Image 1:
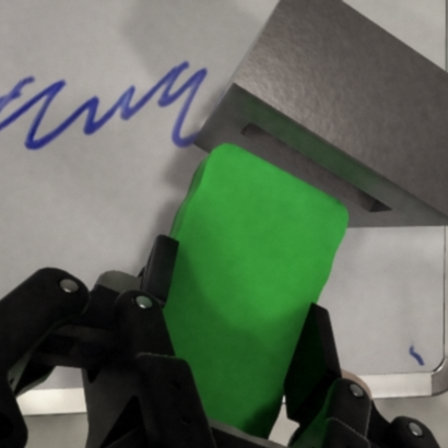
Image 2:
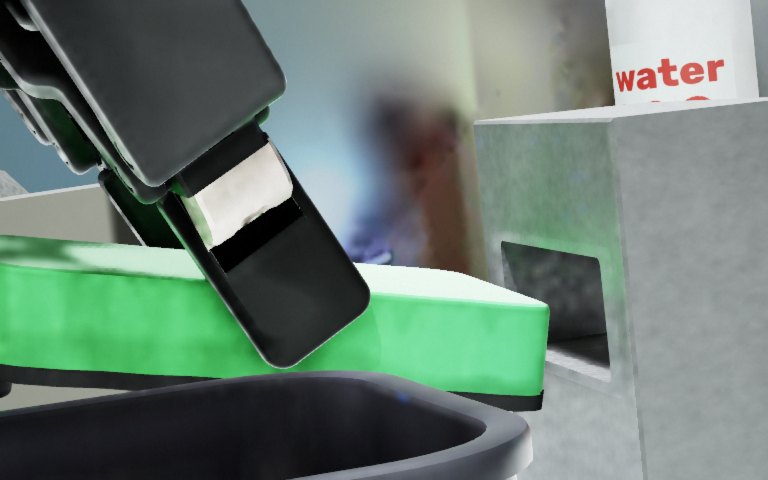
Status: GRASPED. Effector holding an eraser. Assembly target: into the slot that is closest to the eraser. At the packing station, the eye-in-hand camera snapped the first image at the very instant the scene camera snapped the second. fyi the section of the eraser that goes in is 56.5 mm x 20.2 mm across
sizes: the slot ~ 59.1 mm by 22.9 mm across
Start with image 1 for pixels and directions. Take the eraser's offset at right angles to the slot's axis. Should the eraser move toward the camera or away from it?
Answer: toward

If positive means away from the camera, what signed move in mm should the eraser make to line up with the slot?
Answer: -4 mm

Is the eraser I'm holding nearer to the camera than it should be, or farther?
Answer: It's farther than it should be.

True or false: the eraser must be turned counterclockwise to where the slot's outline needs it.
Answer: True

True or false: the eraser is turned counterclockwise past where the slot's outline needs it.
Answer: False

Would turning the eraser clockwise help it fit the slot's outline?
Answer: No.

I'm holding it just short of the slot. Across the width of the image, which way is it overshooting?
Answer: To the left.

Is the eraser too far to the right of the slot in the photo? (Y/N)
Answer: N

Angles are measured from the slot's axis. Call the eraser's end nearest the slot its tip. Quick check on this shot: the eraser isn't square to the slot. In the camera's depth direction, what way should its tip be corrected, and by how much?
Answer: Toward the camera, 10°

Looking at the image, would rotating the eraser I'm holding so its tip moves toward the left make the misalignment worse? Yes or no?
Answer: Yes

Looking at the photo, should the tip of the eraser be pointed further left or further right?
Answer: It should be pointed further right.
